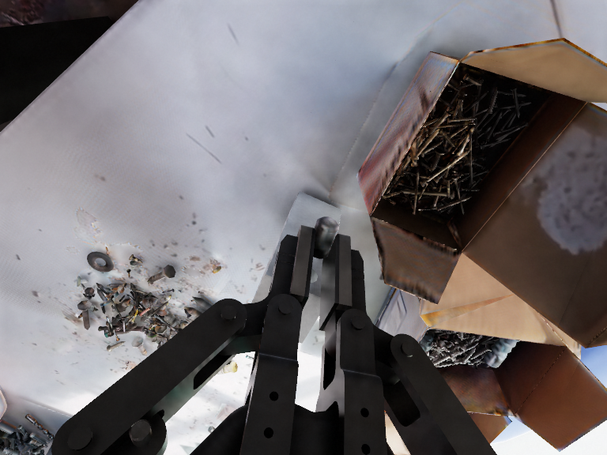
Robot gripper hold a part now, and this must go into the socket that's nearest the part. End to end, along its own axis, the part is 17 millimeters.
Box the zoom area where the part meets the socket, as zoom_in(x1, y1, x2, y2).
zoom_in(250, 200, 370, 320)
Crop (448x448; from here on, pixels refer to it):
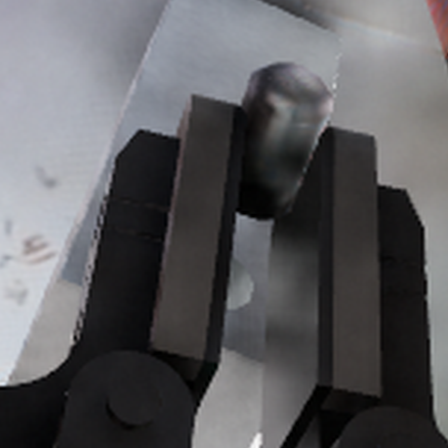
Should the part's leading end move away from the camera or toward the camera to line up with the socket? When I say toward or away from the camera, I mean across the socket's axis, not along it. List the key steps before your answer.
Leading end at [254, 190], socket at [208, 274]
Gap along the axis ≈ 16.8 mm
Pushed straight in, it lands at [203, 286]
Its miss has a component of 13.5 px toward the camera
Scale that way ≈ 4.82 px/mm
Offset = 13.5 / 4.82 = 2.8 mm
Answer: Away
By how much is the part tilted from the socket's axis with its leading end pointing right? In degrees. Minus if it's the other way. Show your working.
Leading end at [254, 190]
10 mm back along its center line: [277, 129]
If it were straight, that would be at [288, 128]
The difference has a component of 9.1 px left
At about 8.53 px/mm, that's 9.1 / 8.53 = 1.1 mm
Its rear end leans asin(1.1 / 10) = 6° that way, so its leading end points right
Answer: 6
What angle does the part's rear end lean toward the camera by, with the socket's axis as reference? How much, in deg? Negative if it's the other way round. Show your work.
Leading end at [254, 190]
10 mm back along its center line: [277, 129]
If it were straight, that would be at [288, 128]
The difference has a component of 4.8 px toward the camera
At about 4.37 px/mm, that's 4.8 / 4.37 = 1.1 mm
Its rear end leans asin(1.1 / 10) = 6° that way, so its leading end points away from the camera
Answer: 6
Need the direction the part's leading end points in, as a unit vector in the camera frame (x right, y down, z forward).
[-0.24, 0.76, 0.60]
